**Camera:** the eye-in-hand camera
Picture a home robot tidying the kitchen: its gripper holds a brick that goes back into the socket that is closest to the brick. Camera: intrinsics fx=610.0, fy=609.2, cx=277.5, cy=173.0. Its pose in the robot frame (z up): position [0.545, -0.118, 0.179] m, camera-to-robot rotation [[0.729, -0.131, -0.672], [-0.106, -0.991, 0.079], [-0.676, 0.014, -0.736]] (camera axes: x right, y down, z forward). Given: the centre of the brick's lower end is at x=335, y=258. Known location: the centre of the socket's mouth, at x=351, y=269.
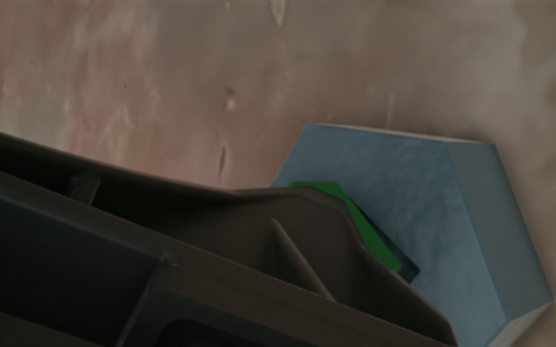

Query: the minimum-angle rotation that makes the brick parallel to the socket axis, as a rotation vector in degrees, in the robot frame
[1, 1, 0]

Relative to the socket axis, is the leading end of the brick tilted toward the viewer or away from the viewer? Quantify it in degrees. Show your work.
If it were straight, the brick would be seen about 38° from end-on
It's seen about 39° from end-on
Its tail end leans 39 - 38 = 1° away from the viewer, so its leading end points toward the viewer
Answer: Toward, 1 deg

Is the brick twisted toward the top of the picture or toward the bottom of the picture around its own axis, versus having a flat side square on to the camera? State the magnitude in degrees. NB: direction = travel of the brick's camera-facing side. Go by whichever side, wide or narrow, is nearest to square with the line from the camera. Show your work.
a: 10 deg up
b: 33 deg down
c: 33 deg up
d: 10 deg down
Across its leading end, its midline runs from x=306, y=217 to x=367, y=302
Square to the camera, that would run from x=326, y=204 to x=344, y=313
So it's rolled about 33° toward the top of the picture
Answer: c

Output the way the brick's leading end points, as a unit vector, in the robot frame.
[0.02, -0.02, -1.00]

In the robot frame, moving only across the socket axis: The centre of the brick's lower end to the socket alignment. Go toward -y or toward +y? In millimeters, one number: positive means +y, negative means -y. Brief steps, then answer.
Move toward the bottom of the picture ≈ 4.2 mm, along [0.13, -0.99, 0.00]
Move away from the viewer ≈ 0.6 mm, along [-0.99, -0.13, 0.00]
y: 4.2 × -0.99 + 0.6 × -0.13 = -4.2 mm
Answer: -4.2

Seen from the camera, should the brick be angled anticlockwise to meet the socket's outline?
Yes

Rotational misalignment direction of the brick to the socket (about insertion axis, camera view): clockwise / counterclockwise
clockwise

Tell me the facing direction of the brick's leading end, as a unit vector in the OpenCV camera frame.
[0.70, 0.00, 0.72]

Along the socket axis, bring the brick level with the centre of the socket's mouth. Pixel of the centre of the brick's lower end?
x=349, y=255

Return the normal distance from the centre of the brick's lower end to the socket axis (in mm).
4.3 mm

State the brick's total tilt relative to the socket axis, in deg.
2 deg
